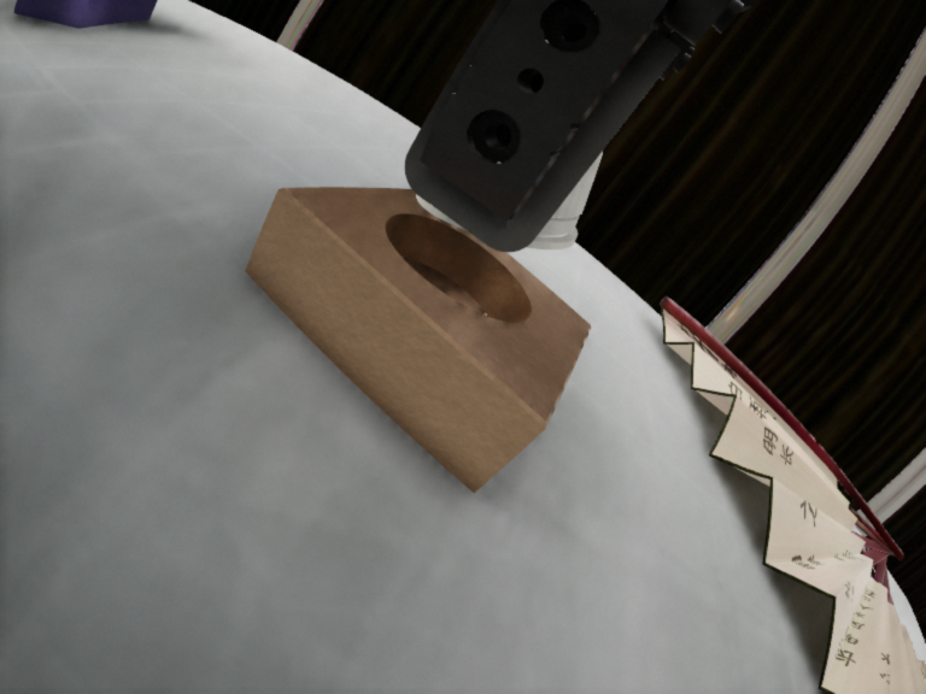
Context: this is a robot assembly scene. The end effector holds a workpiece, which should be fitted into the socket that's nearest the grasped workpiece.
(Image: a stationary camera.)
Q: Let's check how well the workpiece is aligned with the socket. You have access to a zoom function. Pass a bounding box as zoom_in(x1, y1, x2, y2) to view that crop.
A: zoom_in(290, 30, 660, 400)
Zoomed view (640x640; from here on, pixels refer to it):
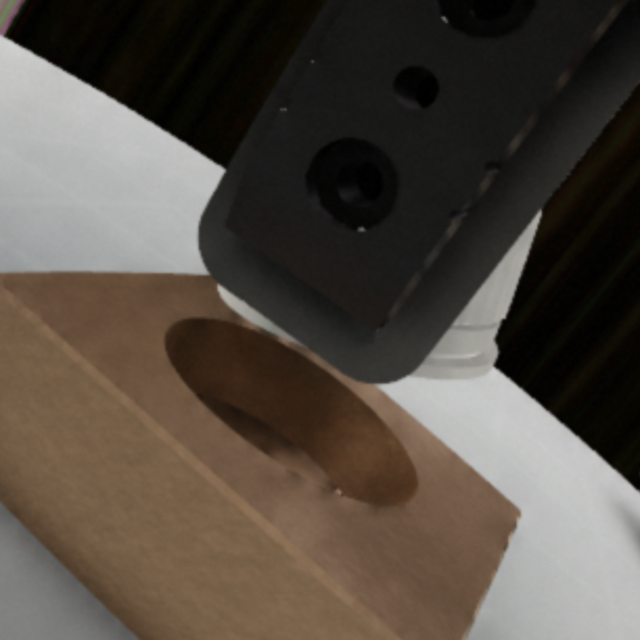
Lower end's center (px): (358, 315)
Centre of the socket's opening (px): (297, 401)
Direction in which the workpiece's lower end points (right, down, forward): [-0.25, 0.79, 0.57]
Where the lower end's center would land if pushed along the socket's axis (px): (296, 399)
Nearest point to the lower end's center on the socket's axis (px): (358, 317)

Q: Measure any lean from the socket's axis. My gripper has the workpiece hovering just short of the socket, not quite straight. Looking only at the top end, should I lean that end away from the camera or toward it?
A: Away from the camera.

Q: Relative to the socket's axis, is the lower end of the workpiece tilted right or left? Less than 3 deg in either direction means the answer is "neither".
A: Right

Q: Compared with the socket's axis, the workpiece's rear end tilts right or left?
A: Left
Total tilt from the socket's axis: 19 deg
